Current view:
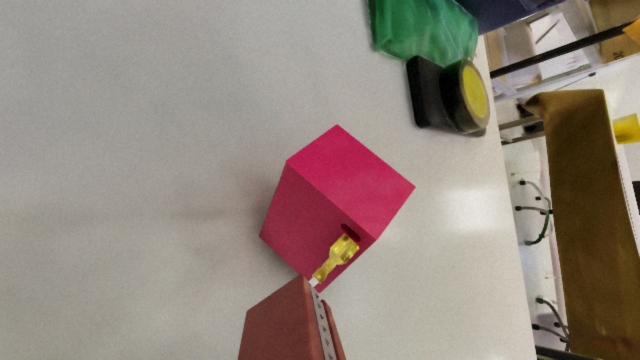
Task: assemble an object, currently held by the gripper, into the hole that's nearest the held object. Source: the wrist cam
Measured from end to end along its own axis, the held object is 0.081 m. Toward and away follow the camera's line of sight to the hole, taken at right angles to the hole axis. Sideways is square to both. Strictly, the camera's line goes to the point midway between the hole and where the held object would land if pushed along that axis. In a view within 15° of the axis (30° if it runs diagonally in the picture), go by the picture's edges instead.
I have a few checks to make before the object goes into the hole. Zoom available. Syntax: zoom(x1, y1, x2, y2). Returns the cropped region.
zoom(280, 220, 390, 330)
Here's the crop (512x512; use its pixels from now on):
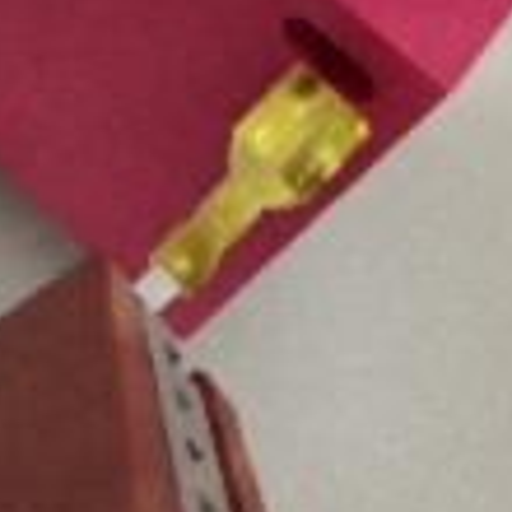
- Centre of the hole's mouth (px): x=328, y=59
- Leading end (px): x=336, y=92
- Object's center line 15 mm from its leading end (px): x=206, y=246
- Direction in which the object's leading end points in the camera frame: [0.64, -0.60, 0.48]
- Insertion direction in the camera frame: [0.58, -0.51, 0.63]
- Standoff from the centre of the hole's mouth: 1.7 mm
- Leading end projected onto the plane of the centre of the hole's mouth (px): x=348, y=77
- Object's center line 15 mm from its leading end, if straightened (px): x=219, y=236

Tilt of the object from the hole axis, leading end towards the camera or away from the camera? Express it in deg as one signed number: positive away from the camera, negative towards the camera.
-10

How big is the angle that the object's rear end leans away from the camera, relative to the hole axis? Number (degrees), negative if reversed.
10

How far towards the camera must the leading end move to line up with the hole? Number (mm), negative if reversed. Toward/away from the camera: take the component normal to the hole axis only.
0.1

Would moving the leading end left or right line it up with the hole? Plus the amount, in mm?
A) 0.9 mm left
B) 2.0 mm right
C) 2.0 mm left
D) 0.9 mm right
C

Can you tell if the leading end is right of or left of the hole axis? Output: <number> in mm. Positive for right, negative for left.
2.0
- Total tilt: 10°
